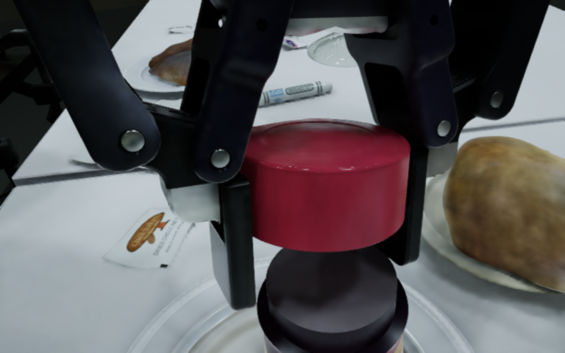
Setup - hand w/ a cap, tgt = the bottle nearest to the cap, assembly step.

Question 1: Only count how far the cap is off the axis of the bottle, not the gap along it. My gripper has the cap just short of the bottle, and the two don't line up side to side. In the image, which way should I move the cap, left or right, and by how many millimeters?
Right, 3.1 mm
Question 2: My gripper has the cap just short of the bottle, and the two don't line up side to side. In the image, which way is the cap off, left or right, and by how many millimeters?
Left, 3.1 mm
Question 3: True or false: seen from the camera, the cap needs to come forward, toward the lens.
True
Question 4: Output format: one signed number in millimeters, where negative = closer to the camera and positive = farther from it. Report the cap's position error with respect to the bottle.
3.0
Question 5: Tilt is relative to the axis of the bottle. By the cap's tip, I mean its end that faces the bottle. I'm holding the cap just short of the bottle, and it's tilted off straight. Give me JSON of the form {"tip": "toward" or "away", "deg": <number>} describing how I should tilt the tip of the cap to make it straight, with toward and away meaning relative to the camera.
{"tip": "away", "deg": 14}
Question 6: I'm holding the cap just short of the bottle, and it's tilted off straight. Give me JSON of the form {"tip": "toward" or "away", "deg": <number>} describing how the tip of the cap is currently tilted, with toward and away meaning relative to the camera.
{"tip": "toward", "deg": 14}
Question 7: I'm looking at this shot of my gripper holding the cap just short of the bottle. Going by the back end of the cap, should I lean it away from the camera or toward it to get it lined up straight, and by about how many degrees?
Toward the camera, 14°
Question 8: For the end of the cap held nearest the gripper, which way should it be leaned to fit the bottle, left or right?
left
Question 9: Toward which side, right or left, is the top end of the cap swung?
right
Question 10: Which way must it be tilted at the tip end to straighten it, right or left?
right
